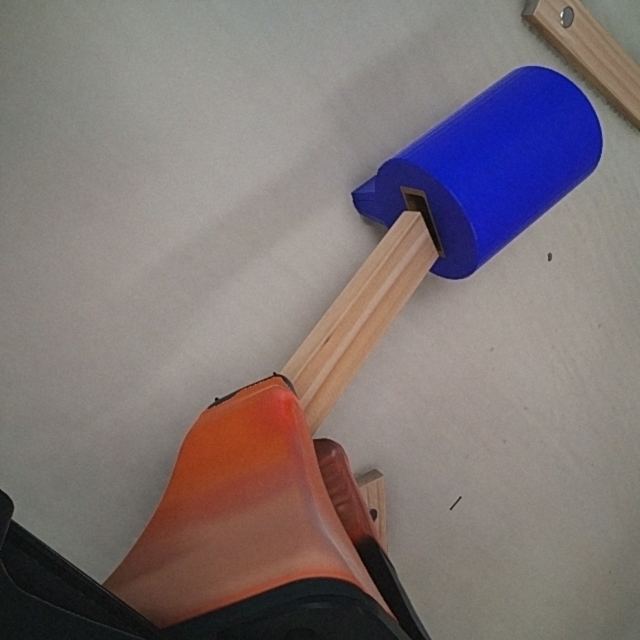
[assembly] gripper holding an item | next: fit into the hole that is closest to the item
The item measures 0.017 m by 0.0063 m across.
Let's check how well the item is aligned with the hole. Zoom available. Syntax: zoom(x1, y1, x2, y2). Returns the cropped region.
zoom(150, 140, 450, 440)
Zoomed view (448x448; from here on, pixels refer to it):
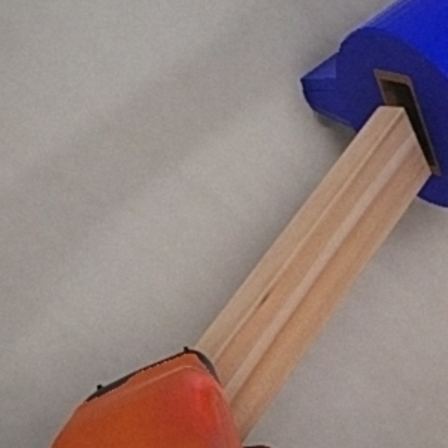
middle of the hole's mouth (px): (407, 123)
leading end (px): (406, 139)
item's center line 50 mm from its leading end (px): (268, 327)
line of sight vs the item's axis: 53 degrees
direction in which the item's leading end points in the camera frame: [0.55, -0.72, 0.43]
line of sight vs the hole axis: 60 degrees
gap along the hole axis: 3.8 mm
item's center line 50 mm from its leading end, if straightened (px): (213, 290)
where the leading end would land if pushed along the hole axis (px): (419, 129)
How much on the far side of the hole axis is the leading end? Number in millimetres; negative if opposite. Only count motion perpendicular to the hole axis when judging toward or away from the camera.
-2.2
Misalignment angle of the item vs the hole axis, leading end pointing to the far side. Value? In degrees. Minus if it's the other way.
8
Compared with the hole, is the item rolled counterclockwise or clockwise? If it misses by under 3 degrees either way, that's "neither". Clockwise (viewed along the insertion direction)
neither
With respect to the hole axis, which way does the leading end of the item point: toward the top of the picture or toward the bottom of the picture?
up
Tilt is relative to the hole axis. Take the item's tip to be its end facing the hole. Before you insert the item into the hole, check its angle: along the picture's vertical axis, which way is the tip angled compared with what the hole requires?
Up
